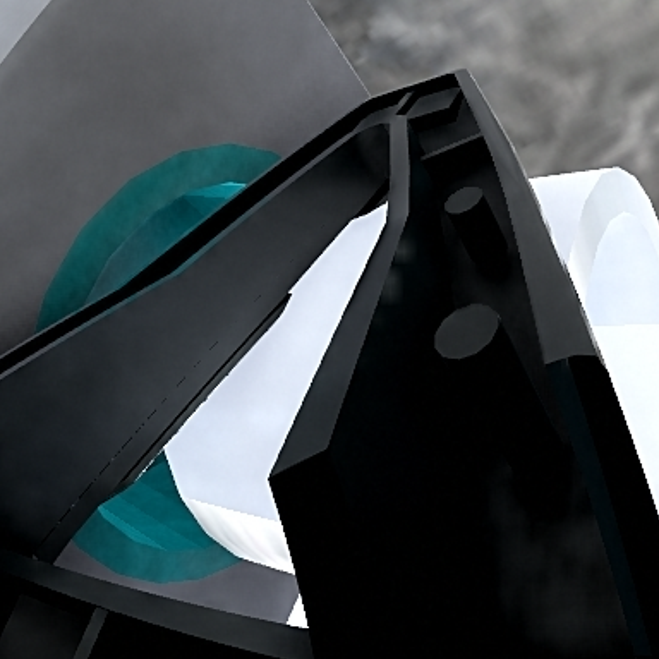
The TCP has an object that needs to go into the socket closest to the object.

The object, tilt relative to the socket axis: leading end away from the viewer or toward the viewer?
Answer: Away
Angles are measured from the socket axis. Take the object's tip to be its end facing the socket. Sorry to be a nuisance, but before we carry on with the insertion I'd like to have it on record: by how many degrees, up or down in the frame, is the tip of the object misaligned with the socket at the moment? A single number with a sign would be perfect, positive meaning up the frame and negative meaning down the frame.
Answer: -10.6°
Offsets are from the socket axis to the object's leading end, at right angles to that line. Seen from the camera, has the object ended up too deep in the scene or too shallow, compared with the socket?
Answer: Too deep
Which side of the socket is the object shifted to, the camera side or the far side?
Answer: The far side, 8.4 mm.
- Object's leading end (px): [303, 394]
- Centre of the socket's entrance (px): [229, 375]
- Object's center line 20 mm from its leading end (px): [439, 401]
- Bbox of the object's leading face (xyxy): [158, 220, 403, 566]
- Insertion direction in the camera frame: [-0.83, -0.18, 0.53]
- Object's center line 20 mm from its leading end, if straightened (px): [441, 437]
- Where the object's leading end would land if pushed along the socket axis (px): [273, 384]
